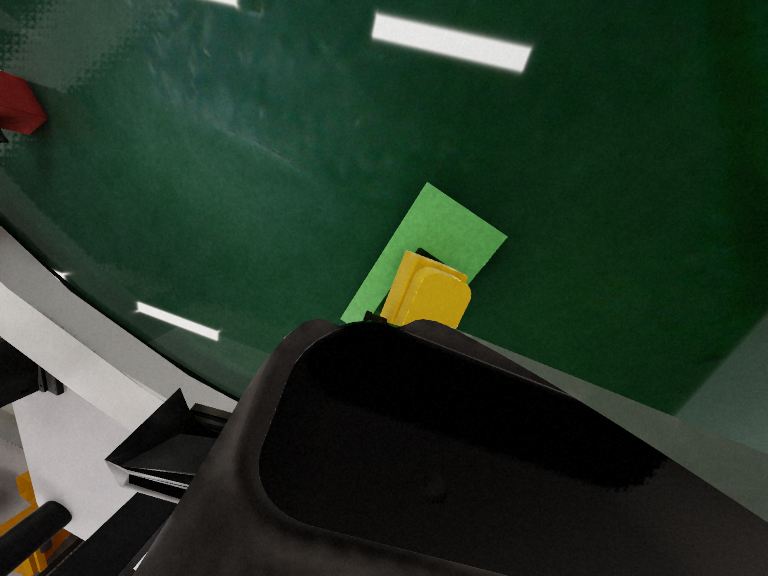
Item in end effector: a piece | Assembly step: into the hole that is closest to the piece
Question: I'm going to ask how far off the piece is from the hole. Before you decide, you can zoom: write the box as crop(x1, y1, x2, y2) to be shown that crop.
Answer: crop(310, 190, 490, 370)
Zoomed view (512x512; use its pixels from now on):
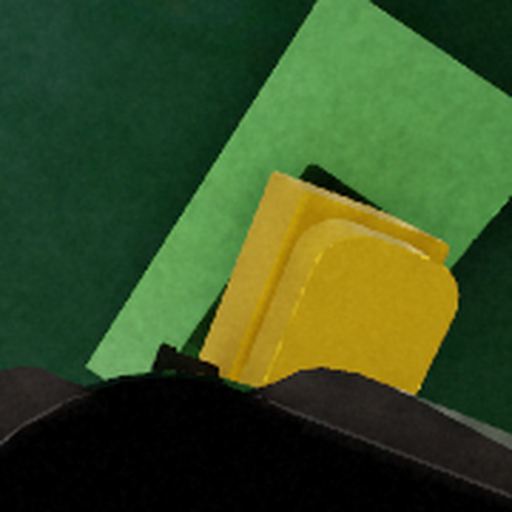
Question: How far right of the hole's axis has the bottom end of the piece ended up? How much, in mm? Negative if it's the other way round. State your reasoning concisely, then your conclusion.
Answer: Leading end at [282, 308], hole at [292, 305]
Gap along the axis ≈ 8.3 mm
Pushed straight in, it lands at [285, 298]
Its miss has a component of 9.0 px left
Scale that way ≈ 3.75 px/mm
Offset = 9.0 / 3.75 = 2.4 mm
So: -2.4
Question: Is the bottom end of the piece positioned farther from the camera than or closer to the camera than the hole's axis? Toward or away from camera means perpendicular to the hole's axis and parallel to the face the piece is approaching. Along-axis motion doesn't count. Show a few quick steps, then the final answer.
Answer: Leading end at [282, 308], hole at [292, 305]
Gap along the axis ≈ 8.3 mm
Pushed straight in, it lands at [285, 298]
Its miss has a component of 4.9 px closer to the camera
Scale that way ≈ 3.54 px/mm
Offset = 4.9 / 3.54 = 1.4 mm
So: Closer
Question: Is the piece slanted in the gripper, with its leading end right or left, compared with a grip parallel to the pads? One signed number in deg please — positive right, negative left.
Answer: -1
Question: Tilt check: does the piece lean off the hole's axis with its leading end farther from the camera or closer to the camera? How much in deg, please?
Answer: Farther, 3 degrees
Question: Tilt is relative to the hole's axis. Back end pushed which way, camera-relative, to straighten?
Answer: Away from the camera.
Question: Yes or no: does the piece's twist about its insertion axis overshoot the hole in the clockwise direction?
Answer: No
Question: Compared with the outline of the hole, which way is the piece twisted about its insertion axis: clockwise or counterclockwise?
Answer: It's twisted counterclockwise.
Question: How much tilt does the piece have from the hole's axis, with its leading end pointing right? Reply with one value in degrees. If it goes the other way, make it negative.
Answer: -13
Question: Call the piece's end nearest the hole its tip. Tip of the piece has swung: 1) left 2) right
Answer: 1
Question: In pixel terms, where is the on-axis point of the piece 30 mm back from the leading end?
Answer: [306, 350]
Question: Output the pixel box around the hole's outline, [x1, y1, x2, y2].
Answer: [172, 160, 429, 432]
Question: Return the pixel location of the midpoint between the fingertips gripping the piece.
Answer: [271, 416]
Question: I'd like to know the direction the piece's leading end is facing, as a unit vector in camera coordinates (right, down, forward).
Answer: [-0.06, -0.26, 0.96]
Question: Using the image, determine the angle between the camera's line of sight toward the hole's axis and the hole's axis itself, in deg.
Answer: 18 degrees
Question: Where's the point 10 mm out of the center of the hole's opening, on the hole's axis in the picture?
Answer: [290, 317]
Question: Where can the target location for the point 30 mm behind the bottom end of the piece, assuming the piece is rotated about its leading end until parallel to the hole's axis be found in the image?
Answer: [272, 351]
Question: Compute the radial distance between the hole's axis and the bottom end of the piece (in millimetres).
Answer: 2.8 mm
